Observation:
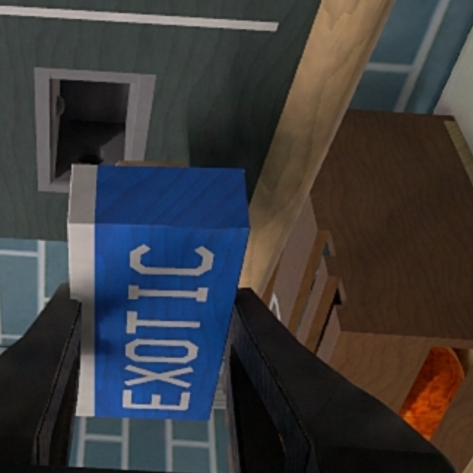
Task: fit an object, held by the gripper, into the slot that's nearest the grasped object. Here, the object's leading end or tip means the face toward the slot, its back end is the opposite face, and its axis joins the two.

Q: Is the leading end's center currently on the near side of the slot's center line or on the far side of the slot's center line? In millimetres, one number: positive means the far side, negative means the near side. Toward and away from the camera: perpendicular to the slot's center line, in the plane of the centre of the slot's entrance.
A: 5.0
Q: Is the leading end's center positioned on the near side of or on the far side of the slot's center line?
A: Far side
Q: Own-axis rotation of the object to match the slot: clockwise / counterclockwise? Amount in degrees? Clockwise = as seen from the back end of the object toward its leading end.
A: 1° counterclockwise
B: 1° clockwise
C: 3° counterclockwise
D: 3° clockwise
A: D
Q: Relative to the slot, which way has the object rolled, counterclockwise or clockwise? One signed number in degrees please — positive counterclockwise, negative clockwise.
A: 3
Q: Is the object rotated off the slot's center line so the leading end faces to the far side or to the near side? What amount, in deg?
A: Far side, 9°
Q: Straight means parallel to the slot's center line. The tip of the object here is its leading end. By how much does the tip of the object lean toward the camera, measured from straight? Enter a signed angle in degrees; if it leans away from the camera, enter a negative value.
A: -9°
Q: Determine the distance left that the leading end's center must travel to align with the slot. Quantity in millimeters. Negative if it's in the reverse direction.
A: 15.0
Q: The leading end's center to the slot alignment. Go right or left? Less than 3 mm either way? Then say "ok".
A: Left
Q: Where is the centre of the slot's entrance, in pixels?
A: (91, 138)
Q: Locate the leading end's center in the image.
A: (148, 214)
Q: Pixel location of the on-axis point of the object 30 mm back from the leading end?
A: (148, 314)
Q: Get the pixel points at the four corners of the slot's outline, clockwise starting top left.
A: (50, 79), (137, 85), (125, 187), (51, 183)
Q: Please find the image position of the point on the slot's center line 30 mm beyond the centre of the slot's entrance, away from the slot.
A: (85, 239)
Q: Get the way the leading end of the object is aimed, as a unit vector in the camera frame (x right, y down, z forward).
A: [0.04, -0.76, 0.65]
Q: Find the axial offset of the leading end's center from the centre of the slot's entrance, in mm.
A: 19.3 mm
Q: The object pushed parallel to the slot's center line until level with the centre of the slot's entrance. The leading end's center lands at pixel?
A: (149, 152)
